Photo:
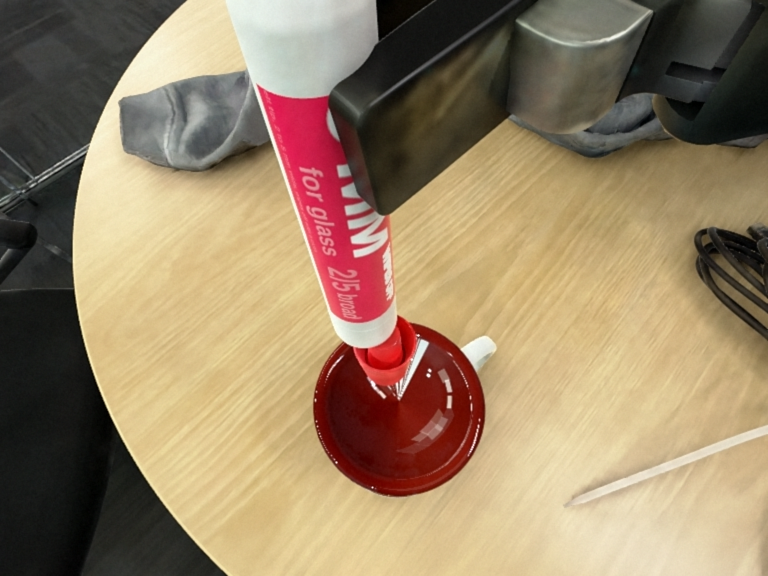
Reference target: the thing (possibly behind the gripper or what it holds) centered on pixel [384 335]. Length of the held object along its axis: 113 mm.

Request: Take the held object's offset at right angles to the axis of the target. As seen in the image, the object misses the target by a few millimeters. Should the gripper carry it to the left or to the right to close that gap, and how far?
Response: To the right, 5.0 mm
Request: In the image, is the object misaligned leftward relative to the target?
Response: Yes
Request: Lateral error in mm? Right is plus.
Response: -5.0 mm
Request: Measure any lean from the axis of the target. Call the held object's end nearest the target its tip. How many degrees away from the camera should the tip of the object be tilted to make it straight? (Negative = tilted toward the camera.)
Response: 3°
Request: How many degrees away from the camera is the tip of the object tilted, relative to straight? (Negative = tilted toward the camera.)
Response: -3°
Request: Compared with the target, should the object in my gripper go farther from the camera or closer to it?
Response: It should go closer to the camera.
